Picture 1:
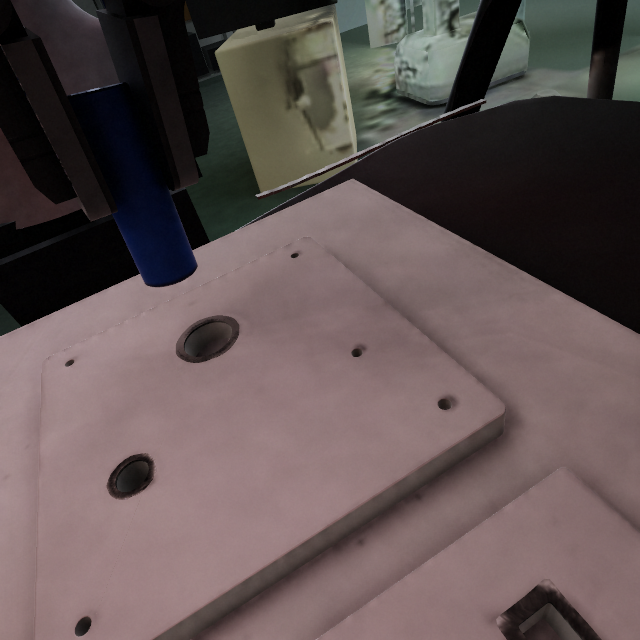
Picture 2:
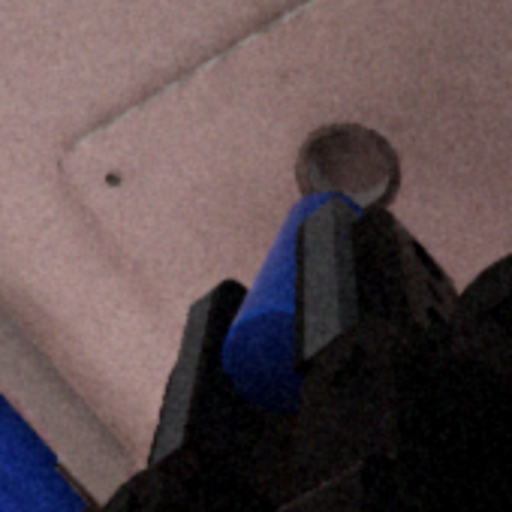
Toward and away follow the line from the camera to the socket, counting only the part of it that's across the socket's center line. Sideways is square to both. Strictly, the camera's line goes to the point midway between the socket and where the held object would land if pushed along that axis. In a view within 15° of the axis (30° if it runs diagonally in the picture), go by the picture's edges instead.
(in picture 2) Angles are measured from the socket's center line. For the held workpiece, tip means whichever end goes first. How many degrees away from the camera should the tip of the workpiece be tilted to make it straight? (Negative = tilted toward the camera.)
-8°
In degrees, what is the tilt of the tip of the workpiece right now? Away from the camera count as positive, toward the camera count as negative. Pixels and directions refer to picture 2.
+8°
